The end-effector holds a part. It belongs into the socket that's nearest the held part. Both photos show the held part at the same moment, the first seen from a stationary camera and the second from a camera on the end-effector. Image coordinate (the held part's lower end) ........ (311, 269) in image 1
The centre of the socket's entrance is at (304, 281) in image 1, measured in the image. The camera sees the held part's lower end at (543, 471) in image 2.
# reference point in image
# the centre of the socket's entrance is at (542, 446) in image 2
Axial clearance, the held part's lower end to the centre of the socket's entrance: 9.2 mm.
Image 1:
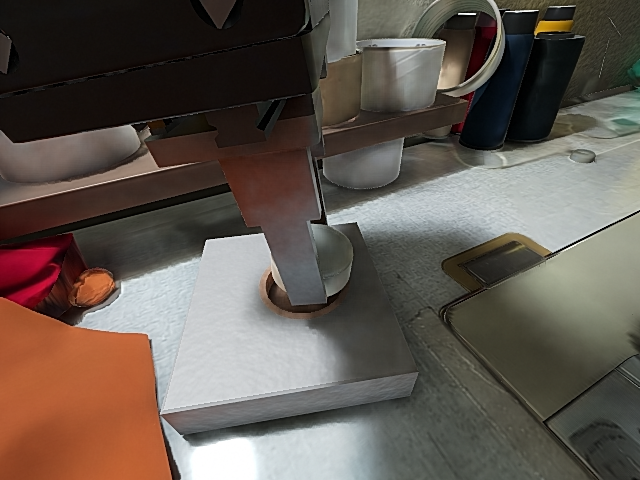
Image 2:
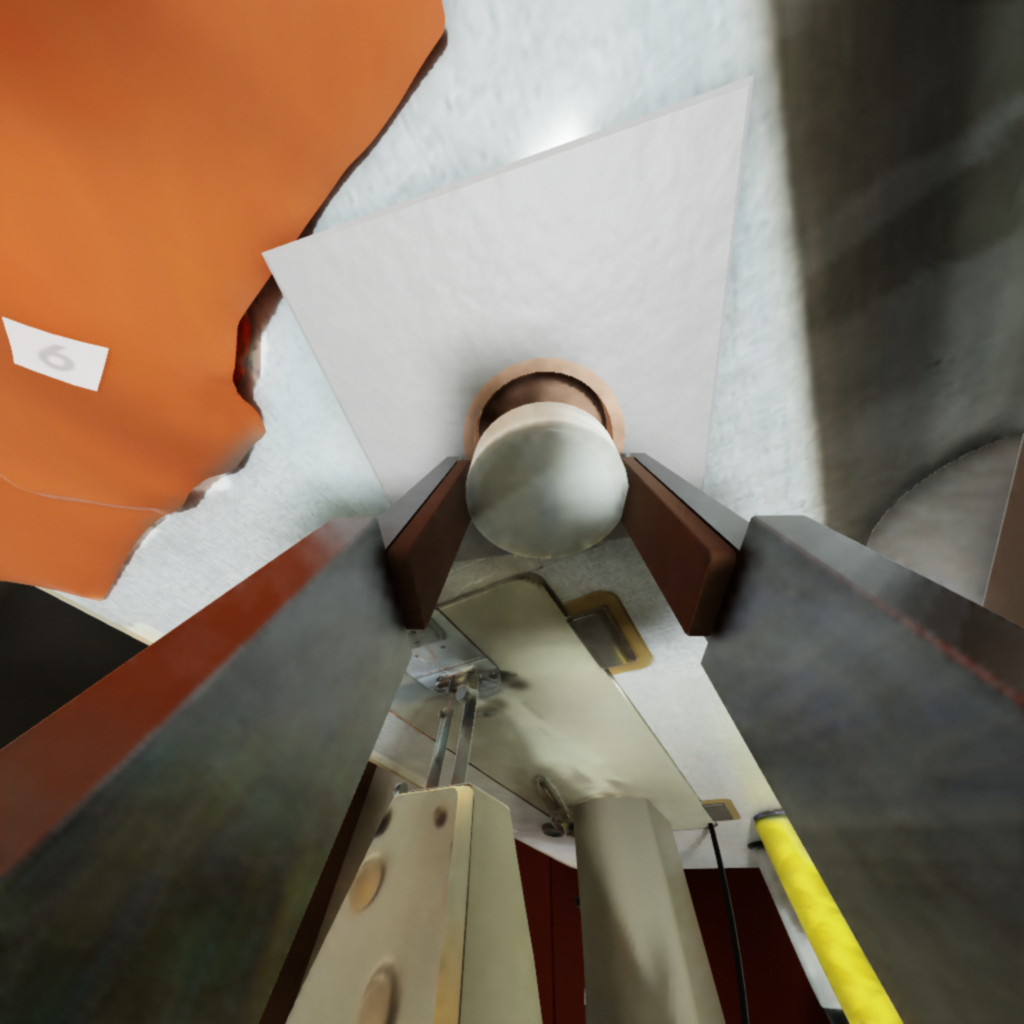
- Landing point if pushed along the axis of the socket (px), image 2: (542, 459)
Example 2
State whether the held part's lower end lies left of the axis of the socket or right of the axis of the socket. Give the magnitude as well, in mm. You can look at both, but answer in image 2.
Left, 0.3 mm
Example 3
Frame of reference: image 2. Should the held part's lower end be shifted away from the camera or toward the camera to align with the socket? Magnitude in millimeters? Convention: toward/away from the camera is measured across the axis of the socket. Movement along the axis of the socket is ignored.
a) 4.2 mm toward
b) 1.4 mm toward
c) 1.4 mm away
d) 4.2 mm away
a
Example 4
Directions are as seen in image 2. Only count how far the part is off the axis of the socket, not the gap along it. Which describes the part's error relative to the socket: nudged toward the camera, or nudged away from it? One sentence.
It's nudged away from the camera.
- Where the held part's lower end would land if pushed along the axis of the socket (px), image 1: (312, 281)
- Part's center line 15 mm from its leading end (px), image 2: (545, 501)
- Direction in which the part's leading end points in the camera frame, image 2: [0.04, -0.62, 0.78]
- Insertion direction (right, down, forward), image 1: [0.04, 0.77, 0.63]
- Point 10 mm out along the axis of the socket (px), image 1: (302, 268)
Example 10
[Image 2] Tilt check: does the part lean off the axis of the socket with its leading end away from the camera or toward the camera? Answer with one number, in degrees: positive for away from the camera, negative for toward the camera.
-6
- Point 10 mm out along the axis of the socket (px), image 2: (543, 459)
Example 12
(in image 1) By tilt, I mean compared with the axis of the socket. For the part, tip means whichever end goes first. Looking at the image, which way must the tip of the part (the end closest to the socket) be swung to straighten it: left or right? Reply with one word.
right
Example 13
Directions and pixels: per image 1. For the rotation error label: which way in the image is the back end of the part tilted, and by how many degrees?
Right, 6°
